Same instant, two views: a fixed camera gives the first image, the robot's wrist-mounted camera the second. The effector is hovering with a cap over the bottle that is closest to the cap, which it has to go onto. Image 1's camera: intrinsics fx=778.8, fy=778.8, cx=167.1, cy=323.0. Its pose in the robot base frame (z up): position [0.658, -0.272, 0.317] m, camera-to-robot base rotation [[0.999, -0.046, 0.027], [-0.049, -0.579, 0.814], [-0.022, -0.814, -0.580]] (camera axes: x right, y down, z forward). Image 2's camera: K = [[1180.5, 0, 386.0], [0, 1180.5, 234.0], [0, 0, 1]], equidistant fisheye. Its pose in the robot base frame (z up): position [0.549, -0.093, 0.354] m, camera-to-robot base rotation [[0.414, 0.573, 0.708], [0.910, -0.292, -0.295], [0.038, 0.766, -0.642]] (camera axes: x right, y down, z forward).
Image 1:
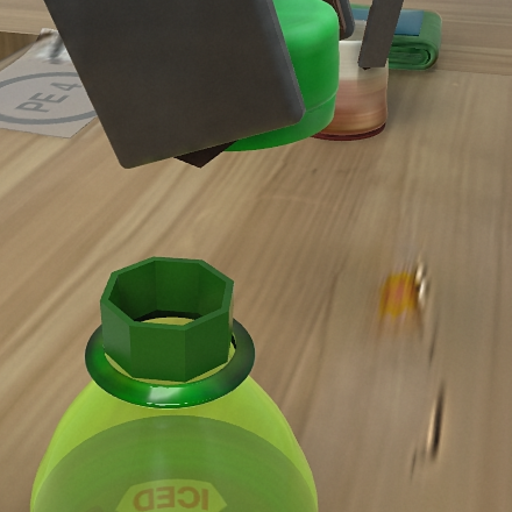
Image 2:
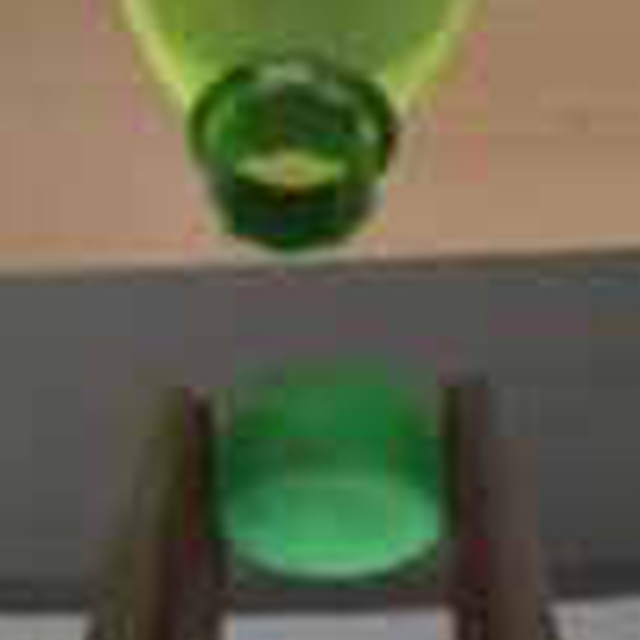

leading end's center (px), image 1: (239, 114)
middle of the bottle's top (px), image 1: (168, 290)
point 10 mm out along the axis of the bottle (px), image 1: (166, 241)
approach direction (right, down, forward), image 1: [0.02, 0.81, 0.58]
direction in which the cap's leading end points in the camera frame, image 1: [0.08, 0.82, 0.57]
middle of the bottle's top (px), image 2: (291, 202)
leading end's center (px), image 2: (330, 431)
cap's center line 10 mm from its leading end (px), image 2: (330, 494)
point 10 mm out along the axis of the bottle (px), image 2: (290, 256)
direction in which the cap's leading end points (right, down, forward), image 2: [-0.02, -0.73, 0.69]
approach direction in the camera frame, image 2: [-0.04, -0.77, 0.64]
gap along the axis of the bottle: 32.1 mm
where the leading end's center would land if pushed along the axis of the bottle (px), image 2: (328, 248)
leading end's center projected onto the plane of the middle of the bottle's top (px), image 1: (233, 287)
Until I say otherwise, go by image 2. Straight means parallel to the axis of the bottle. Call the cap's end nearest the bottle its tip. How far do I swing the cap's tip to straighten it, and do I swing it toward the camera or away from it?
3°, toward the camera
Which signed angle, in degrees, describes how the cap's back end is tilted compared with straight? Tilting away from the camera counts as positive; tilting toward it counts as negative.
-3°
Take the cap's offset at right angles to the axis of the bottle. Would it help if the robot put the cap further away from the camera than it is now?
No
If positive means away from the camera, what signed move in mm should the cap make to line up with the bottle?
-10.5 mm
